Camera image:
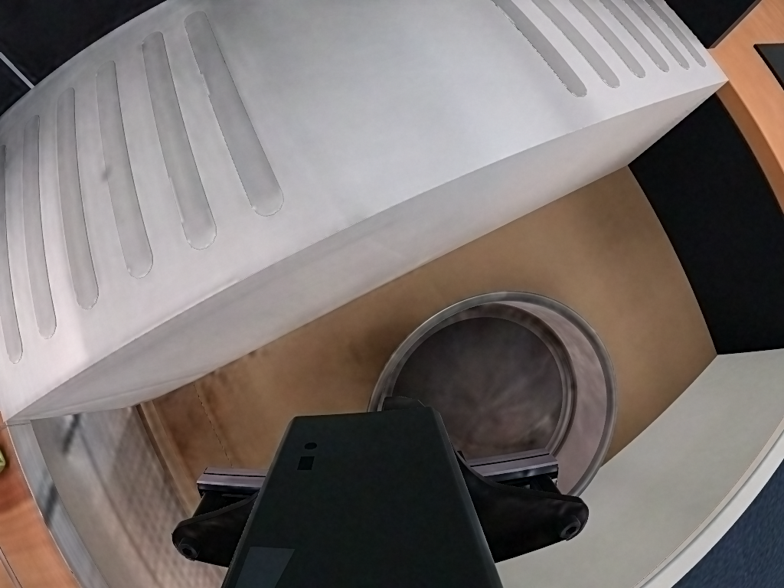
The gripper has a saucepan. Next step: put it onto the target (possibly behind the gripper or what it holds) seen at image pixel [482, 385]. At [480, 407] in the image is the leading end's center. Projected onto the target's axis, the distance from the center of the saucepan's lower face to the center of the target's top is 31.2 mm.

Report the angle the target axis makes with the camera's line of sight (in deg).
17.2 deg

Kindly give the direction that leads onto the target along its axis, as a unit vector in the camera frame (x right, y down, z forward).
[-0.06, 0.18, 0.98]

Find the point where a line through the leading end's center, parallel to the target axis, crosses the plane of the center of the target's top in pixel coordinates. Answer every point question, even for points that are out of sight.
[463, 401]

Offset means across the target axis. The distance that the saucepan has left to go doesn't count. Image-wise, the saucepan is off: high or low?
Low

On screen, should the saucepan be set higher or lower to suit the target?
higher

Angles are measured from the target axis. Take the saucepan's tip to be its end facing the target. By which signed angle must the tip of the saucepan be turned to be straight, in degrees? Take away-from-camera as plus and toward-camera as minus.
+3.9°

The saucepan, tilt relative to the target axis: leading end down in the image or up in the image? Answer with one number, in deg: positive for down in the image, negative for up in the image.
-9.8

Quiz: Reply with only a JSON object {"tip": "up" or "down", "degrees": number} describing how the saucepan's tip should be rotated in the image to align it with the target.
{"tip": "down", "degrees": 9.8}

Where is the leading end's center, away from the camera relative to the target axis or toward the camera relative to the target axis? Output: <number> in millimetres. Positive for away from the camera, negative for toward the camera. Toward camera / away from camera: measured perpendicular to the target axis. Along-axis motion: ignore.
-8

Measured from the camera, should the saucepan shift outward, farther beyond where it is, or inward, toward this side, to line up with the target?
Outward

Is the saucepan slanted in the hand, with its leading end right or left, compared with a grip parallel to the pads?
left
